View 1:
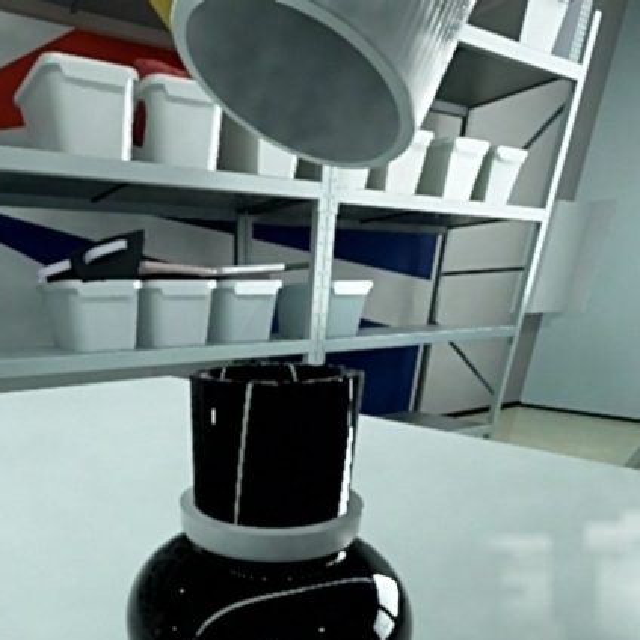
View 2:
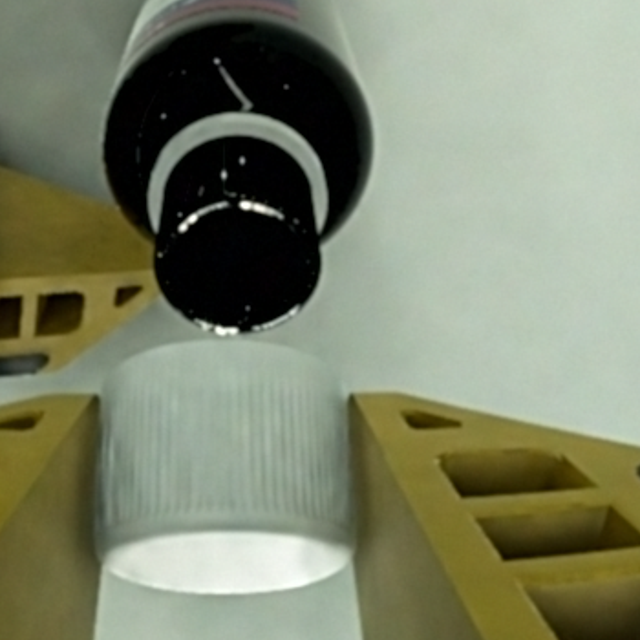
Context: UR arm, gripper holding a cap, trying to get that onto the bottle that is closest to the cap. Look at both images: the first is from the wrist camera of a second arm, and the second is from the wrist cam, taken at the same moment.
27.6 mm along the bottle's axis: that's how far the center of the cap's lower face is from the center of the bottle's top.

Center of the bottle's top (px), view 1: [275, 372]
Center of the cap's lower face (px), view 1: [292, 93]
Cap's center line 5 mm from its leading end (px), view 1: [313, 34]
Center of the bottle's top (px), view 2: [237, 266]
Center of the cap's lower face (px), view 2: [223, 397]
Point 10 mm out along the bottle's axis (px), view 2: [237, 307]
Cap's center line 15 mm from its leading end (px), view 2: [225, 524]
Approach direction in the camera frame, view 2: [-0.05, -0.46, 0.89]
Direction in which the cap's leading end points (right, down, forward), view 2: [-0.05, -0.78, 0.62]
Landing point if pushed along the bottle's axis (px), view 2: [225, 266]
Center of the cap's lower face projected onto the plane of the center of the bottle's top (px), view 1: [279, 373]
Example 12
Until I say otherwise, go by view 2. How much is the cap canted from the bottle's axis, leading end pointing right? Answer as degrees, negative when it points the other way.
-1
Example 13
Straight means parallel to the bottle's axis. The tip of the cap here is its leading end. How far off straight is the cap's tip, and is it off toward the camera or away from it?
24°, toward the camera
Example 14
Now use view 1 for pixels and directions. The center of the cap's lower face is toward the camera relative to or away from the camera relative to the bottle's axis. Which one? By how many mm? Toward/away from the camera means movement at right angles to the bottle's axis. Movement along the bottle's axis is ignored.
Toward, 1.5 mm
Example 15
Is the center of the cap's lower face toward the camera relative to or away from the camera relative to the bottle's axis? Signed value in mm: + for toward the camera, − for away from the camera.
1.5
